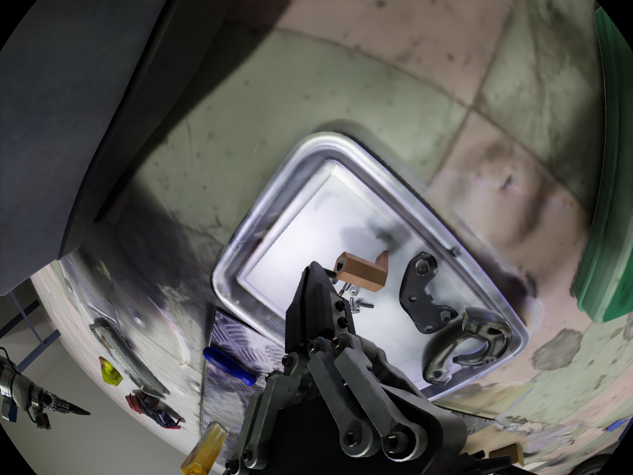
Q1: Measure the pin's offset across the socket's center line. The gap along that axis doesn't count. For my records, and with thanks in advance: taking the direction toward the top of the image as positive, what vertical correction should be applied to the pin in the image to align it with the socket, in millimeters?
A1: +8.2 mm
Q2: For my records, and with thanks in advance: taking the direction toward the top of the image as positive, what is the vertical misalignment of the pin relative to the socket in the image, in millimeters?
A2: -8.2 mm
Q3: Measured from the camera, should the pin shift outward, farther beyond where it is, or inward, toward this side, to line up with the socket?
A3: Outward
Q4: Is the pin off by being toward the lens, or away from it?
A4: Toward the lens, 5.0 mm.
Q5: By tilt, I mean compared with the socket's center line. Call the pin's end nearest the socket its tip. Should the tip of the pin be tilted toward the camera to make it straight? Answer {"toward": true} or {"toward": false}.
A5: {"toward": true}
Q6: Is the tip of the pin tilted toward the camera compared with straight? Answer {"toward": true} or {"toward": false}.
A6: {"toward": false}
